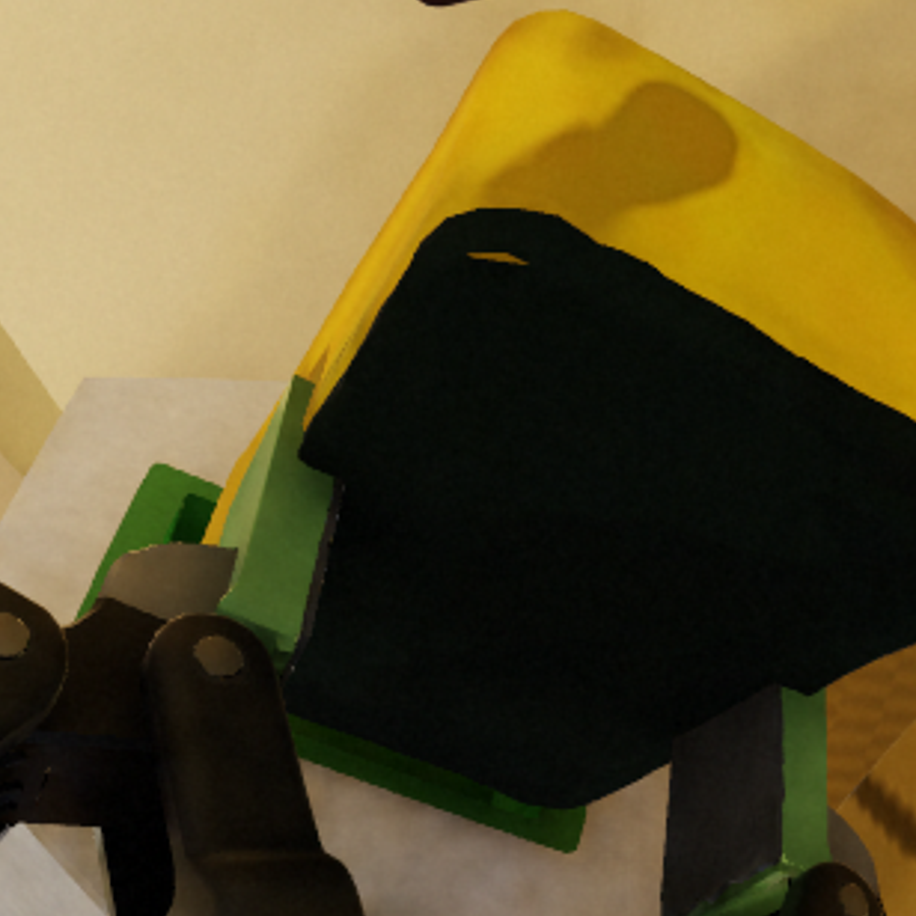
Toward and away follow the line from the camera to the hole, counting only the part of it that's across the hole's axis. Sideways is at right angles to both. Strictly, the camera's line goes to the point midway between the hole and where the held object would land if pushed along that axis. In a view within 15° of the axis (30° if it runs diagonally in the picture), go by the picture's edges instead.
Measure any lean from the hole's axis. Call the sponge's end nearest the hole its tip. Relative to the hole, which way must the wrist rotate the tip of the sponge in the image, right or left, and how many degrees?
Right, 6 degrees
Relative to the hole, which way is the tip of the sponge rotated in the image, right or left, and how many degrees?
Left, 6 degrees
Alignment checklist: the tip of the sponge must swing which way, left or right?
right
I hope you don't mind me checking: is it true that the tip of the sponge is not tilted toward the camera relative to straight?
Yes
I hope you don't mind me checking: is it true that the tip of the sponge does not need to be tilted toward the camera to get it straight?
No
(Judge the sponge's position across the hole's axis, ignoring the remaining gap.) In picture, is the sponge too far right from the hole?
Yes
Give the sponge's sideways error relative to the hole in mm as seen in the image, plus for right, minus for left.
+4.8 mm
